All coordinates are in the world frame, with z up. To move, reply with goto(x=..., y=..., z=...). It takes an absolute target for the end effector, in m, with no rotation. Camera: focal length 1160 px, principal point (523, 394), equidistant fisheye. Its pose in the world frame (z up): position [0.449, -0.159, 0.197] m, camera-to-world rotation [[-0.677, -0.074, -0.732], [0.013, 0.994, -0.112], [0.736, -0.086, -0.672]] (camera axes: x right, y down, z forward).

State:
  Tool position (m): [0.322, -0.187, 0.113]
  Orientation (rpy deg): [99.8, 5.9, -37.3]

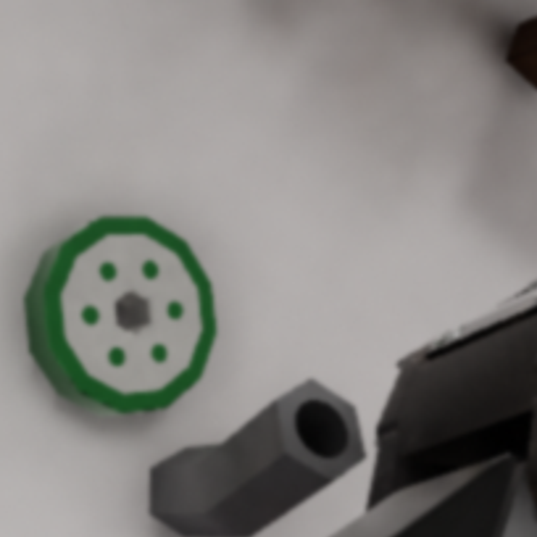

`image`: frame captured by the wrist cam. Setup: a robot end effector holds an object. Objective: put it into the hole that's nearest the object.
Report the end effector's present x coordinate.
0.322 m
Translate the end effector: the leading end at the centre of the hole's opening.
goto(x=0.332, y=-0.189, z=0.110)
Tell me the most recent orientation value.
[99.8, 5.9, -37.3]
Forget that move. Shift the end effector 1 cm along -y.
goto(x=0.322, y=-0.197, z=0.113)
